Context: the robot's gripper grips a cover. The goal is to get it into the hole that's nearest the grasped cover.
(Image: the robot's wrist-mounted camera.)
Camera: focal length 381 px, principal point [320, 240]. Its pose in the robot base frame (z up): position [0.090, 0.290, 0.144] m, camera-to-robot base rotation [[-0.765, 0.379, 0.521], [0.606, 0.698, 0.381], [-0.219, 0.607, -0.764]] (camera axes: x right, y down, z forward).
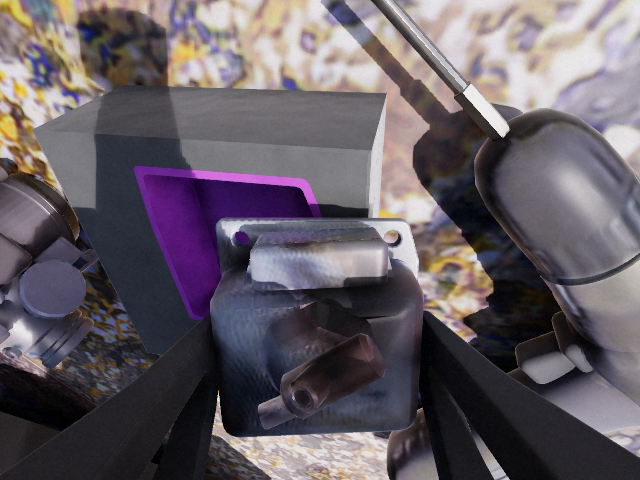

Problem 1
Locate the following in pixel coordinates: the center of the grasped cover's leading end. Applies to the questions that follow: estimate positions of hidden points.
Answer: [320, 323]
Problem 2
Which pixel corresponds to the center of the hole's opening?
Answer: [243, 264]
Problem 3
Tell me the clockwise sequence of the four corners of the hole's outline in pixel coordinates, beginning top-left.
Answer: [138, 173], [321, 188], [327, 336], [190, 314]
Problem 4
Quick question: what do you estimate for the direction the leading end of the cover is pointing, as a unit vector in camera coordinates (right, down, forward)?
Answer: [-0.01, -0.28, 0.96]
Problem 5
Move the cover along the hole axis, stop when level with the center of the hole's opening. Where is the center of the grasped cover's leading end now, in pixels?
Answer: [333, 278]
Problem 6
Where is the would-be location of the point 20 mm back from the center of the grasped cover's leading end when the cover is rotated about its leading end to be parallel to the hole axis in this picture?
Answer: [304, 380]
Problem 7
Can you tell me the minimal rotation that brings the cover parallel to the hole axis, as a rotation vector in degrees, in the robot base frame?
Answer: [-9, 24, 0]
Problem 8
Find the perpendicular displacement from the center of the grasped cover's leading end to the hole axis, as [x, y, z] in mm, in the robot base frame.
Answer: [26.1, -20.9, 0.0]
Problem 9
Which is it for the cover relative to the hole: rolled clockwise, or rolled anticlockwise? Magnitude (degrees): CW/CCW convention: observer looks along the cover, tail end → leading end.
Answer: 0°
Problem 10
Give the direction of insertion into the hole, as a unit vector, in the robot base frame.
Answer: [0.00, 0.00, -1.00]
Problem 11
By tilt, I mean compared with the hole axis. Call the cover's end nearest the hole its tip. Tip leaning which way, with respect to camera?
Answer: Away from the camera.
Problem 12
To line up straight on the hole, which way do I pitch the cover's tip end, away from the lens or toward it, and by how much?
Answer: Toward the lens, 25°
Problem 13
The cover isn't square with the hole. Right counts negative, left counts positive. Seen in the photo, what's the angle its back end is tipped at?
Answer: -4°
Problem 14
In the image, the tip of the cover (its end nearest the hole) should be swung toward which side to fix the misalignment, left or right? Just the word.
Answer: right
